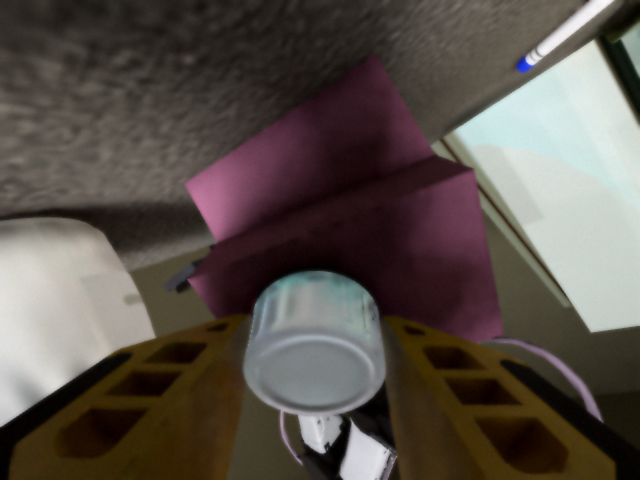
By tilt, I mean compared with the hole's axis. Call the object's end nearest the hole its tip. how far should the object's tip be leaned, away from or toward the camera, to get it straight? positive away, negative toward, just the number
+4°

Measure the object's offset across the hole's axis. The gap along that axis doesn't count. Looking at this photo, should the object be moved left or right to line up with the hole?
It should be moved left.

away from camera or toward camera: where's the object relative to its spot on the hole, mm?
toward camera, 3.3 mm
